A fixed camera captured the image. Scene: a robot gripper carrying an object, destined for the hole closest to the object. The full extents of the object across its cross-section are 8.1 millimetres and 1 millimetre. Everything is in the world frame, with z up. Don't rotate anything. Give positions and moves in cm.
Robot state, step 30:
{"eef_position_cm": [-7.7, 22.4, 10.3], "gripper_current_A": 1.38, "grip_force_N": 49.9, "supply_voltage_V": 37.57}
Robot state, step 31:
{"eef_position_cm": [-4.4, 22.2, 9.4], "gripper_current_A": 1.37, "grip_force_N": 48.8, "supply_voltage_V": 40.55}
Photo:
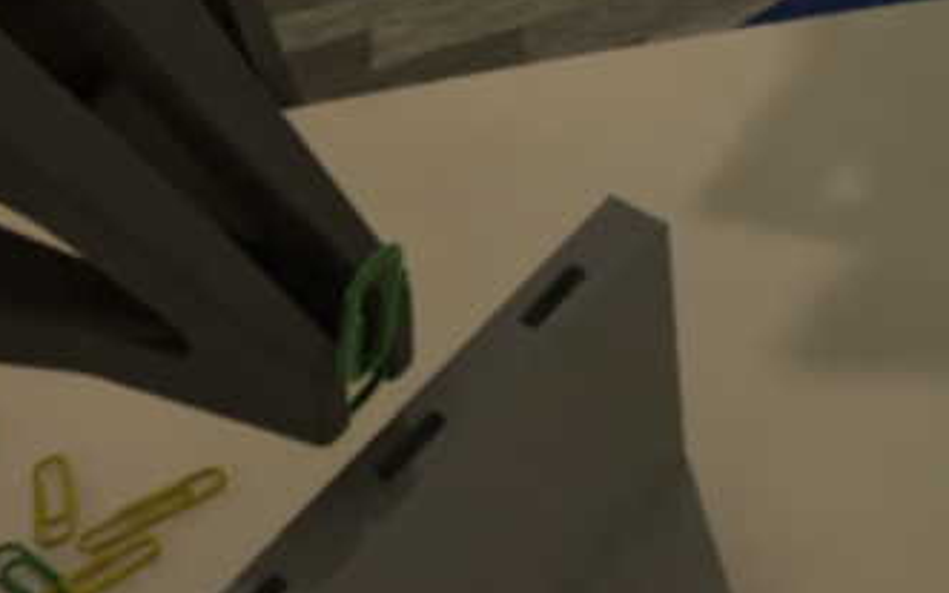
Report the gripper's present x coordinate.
-4.4 cm
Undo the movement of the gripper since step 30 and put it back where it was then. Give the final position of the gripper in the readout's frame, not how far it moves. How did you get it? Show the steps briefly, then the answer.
Now at [-4.4, 22.2, 9.4]
Move by [-3.3, 0.2, 0.9]
x: -4.4 - 3.3 = -7.7
y: 22.2 + 0.2 = 22.4
z: 9.4 + 0.9 = 10.3
Answer: [-7.7, 22.4, 10.3]
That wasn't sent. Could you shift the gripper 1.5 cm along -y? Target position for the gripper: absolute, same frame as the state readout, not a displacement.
[-4.4, 20.7, 9.4]
